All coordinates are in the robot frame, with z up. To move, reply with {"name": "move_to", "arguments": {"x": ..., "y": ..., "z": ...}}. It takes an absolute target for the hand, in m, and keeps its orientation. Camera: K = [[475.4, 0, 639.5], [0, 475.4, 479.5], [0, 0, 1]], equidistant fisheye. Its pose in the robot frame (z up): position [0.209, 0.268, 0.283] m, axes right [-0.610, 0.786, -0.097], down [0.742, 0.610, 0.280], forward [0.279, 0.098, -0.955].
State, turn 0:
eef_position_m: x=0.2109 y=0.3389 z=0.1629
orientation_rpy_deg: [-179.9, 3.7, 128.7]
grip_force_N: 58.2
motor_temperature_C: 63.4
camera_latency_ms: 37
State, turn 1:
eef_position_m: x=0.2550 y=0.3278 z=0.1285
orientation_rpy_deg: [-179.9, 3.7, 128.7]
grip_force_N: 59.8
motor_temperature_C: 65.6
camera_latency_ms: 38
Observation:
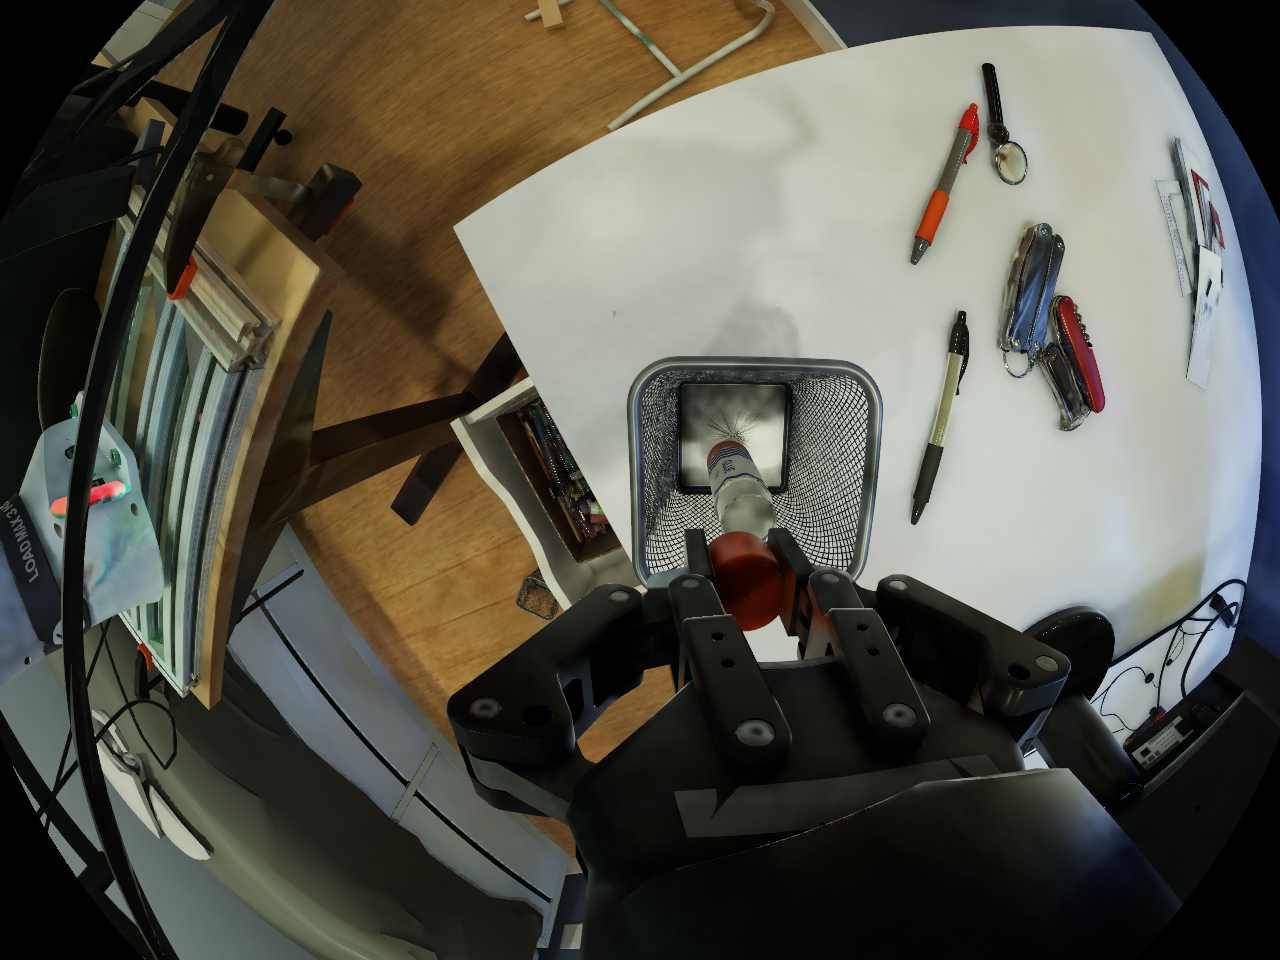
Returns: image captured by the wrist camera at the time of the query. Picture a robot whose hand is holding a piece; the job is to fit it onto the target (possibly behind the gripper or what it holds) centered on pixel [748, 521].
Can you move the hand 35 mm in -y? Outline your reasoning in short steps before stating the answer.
Now at x=0.2550 y=0.3278 z=0.1285
Move by x=0.0000 y=-0.0350 z=0.0000
x: 0.2550 + 0.0000 = 0.2550
y: 0.3278 - 0.0350 = 0.2928
z: 0.1285 + 0.0000 = 0.1285
So: {"name": "move_to", "arguments": {"x": 0.2550, "y": 0.2928, "z": 0.1285}}

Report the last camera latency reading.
38 ms
